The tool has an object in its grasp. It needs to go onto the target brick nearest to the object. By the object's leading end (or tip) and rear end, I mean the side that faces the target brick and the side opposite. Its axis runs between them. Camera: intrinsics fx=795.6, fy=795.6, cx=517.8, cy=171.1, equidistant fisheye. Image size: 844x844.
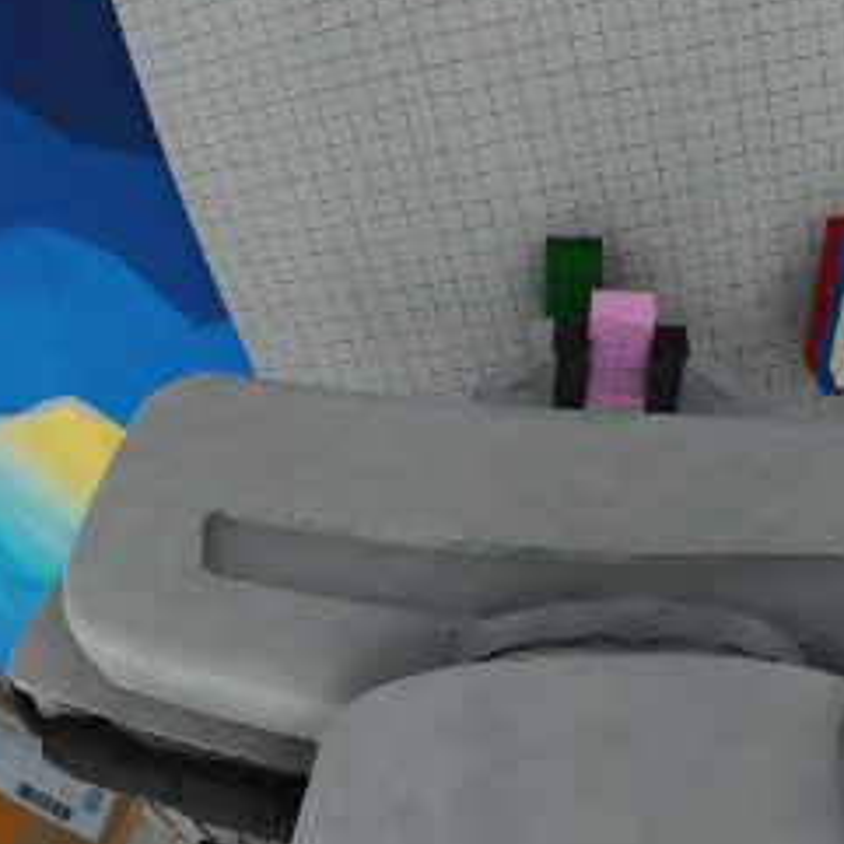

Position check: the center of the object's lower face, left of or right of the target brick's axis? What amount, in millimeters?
right, 12.5 mm
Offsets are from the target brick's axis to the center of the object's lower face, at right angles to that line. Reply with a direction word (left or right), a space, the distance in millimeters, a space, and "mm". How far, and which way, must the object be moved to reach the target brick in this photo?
left 12.5 mm
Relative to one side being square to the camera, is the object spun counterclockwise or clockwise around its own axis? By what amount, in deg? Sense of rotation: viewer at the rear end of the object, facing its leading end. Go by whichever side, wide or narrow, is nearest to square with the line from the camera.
clockwise, 5.9 deg
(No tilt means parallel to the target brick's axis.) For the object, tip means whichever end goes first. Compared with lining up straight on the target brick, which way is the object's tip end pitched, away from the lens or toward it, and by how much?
Toward the lens, 8.2°
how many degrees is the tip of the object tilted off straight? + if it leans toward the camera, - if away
+8.2°
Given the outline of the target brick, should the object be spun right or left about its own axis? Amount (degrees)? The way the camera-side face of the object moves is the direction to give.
left, 2.9 deg
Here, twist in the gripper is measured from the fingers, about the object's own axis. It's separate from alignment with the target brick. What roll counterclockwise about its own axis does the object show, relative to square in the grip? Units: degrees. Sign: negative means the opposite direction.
-1.0
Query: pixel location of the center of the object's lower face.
(617,337)
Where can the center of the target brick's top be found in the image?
(572,306)
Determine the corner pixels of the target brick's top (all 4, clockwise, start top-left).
(547,258), (599,260), (595,351), (546,349)
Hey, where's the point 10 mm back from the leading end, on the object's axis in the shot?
(617,364)
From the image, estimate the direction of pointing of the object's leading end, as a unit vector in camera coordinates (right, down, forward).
[0.10, -0.51, 0.85]
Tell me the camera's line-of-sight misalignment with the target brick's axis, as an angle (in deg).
32.4 deg
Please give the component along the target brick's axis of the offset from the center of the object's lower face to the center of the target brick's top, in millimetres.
12.9 mm
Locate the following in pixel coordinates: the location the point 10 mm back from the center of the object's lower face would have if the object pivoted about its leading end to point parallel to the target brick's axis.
(617,360)
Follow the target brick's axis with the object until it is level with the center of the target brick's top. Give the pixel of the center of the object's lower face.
(616,311)
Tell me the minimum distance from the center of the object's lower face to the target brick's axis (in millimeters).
12.6 mm
